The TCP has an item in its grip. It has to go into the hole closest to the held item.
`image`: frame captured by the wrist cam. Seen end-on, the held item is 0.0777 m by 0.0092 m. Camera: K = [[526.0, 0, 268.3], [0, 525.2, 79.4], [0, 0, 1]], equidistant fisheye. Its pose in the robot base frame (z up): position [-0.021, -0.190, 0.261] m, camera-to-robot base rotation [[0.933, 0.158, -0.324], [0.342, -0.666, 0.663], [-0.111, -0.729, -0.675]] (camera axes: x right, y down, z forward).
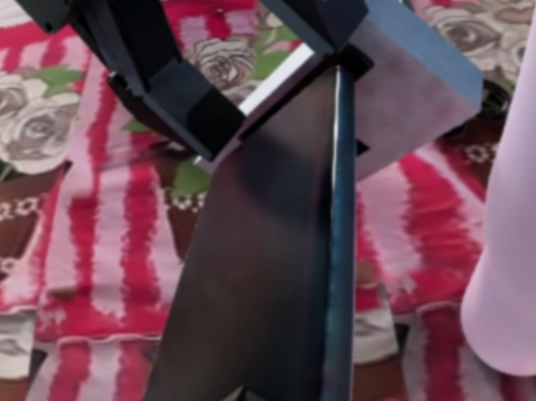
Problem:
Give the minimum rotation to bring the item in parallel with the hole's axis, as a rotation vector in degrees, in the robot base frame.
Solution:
[12, 0, -14]
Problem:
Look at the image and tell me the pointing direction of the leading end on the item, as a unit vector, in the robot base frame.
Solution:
[-0.23, 0.95, -0.21]
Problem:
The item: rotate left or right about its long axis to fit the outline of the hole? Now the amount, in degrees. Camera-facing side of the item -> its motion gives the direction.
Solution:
Left, 7°
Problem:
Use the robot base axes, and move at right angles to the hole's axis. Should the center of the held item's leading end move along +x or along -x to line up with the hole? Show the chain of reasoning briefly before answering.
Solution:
Move right ≈ 4.5 mm, along [0.93, 0.00, -0.36]
Move farther from the camera ≈ 2.0 mm, along [-0.36, 0.00, -0.93]
x: 4.5 × 0.93 + 2.0 × -0.36 = 3.5 mm
Answer: +x
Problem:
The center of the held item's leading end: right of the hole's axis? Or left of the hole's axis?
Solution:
Left
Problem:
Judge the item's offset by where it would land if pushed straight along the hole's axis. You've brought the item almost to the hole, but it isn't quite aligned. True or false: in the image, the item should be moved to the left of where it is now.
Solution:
False
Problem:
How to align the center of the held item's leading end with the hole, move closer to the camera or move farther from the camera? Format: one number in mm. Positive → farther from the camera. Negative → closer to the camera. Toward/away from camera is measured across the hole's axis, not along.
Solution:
2.0
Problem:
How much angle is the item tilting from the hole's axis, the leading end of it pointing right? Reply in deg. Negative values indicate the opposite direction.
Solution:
-8
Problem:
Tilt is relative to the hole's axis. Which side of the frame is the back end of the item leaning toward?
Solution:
Right
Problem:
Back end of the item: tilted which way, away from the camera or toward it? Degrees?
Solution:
Toward the camera, 17°
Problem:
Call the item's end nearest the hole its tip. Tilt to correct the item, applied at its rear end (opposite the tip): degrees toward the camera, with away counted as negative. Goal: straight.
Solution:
-17°
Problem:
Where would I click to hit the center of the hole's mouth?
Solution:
(297, 107)
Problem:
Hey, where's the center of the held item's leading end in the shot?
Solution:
(279, 121)
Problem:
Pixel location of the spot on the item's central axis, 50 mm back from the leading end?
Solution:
(262, 208)
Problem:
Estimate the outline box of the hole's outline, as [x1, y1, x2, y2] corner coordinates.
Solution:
[239, 45, 372, 153]
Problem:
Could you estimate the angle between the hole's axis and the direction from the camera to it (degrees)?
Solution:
50°
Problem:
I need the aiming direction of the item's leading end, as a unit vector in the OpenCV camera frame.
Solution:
[0.13, -0.51, 0.85]
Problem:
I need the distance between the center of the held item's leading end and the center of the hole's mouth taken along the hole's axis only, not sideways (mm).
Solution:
12.5 mm
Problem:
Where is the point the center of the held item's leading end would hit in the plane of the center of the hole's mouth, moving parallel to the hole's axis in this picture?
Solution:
(289, 100)
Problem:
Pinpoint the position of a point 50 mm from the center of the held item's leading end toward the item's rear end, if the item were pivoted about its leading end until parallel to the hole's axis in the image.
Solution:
(232, 222)
